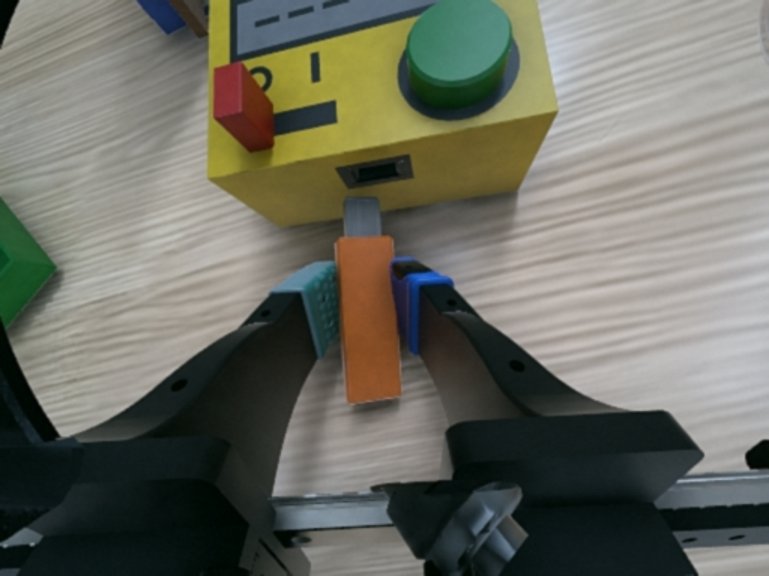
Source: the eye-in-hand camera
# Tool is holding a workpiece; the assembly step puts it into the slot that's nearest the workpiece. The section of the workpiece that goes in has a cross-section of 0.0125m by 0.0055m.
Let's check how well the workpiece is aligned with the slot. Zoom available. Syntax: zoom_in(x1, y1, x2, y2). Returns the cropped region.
zoom_in(250, 130, 470, 350)
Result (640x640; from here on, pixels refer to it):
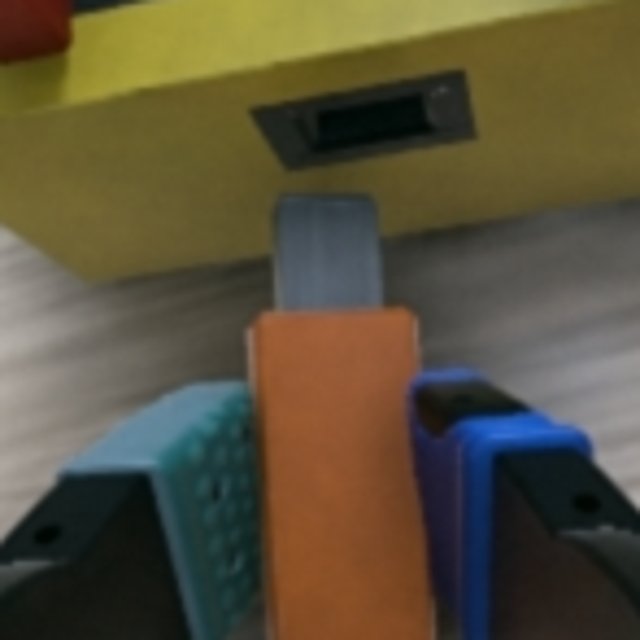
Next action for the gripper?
Swing the workpiece's rear end 13° towards the camera, pivoting on its leading end. Twist it 23° counterclockwise, as seen from its rear end. Shift the workpiece 6.0 mm right and 7.8 mm towards the camera. Then push it straight in.
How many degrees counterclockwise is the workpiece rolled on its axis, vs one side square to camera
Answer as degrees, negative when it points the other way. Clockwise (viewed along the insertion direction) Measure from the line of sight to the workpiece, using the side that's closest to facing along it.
-10
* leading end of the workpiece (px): (322, 197)
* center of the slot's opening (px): (367, 124)
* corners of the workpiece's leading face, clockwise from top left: (274, 192), (377, 191), (368, 202), (269, 203)
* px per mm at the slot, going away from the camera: 4.7
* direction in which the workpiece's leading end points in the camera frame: [-0.06, -1.00, -0.05]
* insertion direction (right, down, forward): [-0.09, -0.98, 0.17]
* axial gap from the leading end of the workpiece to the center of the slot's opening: 4.6 mm
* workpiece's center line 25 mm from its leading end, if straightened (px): (338, 397)
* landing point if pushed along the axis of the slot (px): (320, 162)
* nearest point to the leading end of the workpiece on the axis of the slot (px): (370, 162)
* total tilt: 13°
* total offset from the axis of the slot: 9.8 mm
